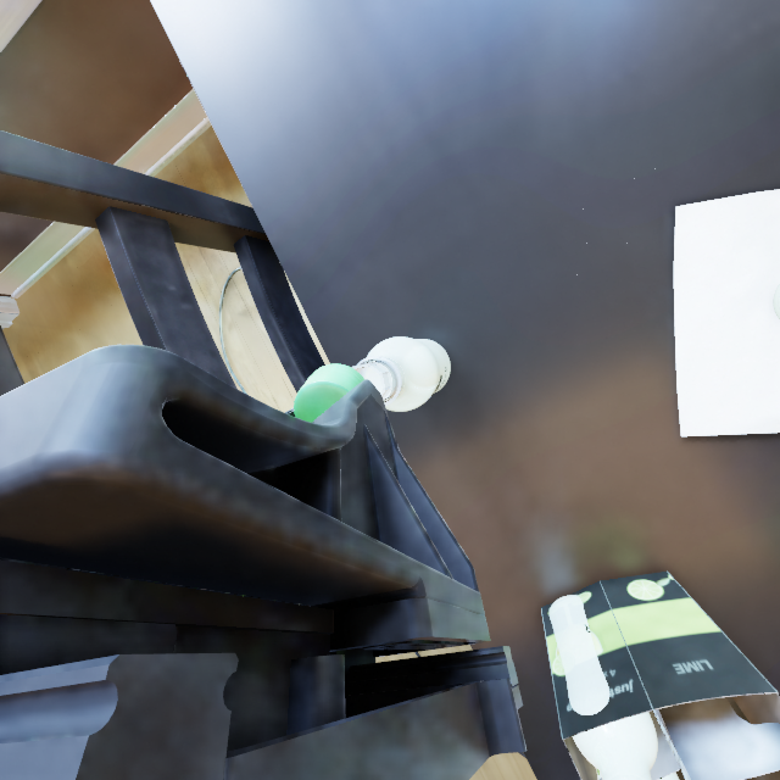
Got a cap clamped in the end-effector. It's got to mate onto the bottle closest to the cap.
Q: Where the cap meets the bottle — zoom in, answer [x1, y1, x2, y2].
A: [260, 330, 390, 460]
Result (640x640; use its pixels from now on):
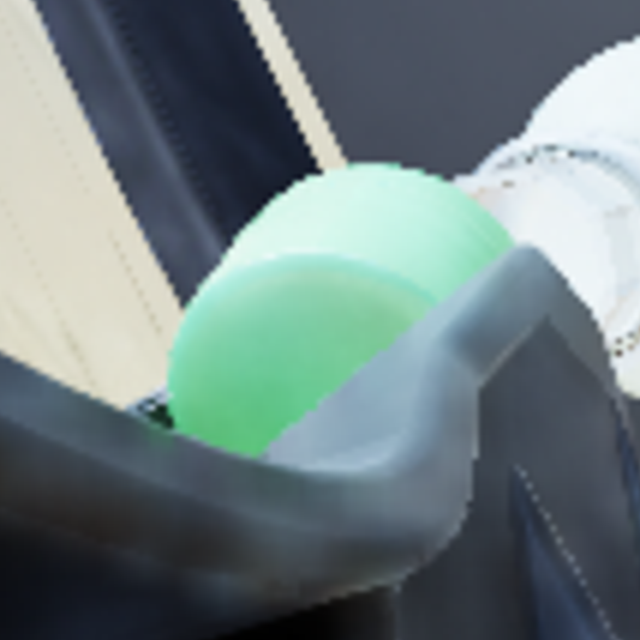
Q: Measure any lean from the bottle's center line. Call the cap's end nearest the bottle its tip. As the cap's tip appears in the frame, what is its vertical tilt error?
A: Tip tilted up
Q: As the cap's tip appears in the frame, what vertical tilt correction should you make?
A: Tip tilted down
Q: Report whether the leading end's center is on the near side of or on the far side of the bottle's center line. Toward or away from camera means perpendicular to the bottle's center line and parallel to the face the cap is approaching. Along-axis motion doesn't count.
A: far side
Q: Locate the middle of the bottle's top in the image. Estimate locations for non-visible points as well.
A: (515, 272)
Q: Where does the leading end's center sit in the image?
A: (388, 316)
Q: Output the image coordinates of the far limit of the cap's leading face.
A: (250, 362)
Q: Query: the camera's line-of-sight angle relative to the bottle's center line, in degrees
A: 20
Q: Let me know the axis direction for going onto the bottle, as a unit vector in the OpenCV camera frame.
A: [0.26, -0.12, 0.96]
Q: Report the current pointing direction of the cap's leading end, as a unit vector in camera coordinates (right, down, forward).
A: [0.13, -0.40, 0.91]
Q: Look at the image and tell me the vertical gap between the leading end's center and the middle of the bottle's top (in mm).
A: 25.2
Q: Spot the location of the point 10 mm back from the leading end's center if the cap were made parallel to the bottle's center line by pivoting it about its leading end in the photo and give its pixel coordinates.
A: (335, 333)
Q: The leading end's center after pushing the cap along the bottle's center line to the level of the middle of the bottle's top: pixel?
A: (494, 282)
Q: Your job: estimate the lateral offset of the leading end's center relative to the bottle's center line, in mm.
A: 2.3
